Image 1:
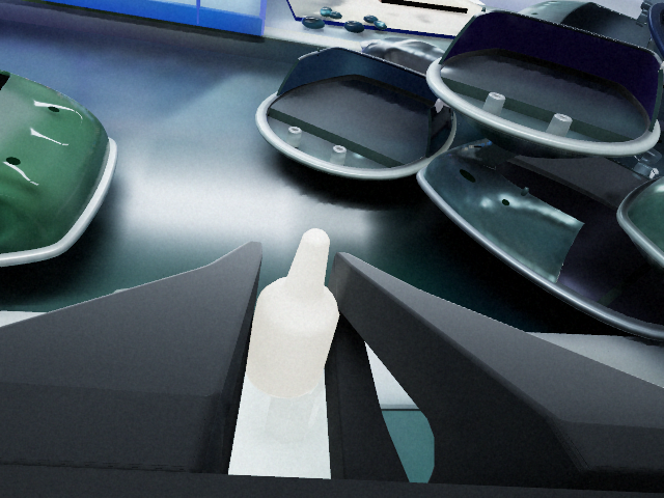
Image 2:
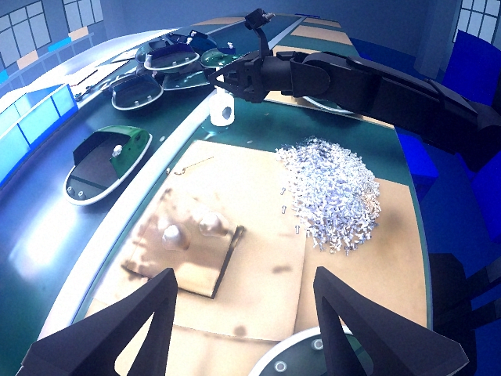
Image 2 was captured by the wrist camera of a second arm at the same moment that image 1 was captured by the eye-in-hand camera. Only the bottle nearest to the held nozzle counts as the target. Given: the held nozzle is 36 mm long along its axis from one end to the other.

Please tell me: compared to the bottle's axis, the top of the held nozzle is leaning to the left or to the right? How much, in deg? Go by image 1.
0°
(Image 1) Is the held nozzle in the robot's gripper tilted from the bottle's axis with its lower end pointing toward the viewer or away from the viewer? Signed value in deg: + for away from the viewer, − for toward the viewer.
-2
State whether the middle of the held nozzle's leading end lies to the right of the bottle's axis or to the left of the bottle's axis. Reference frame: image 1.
Left
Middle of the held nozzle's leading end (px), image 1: (283, 365)
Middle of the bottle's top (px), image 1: (297, 377)
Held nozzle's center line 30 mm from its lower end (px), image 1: (306, 259)
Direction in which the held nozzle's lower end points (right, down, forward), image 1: [-0.19, 0.78, 0.59]
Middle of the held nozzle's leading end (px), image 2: (219, 85)
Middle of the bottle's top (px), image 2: (220, 86)
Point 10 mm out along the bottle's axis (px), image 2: (220, 81)
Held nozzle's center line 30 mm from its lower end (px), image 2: (217, 70)
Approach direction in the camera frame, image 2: [0.00, 0.67, 0.74]
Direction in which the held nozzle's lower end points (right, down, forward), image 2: [0.03, 0.68, 0.73]
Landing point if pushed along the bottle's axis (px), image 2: (219, 87)
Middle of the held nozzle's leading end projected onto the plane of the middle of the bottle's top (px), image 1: (282, 373)
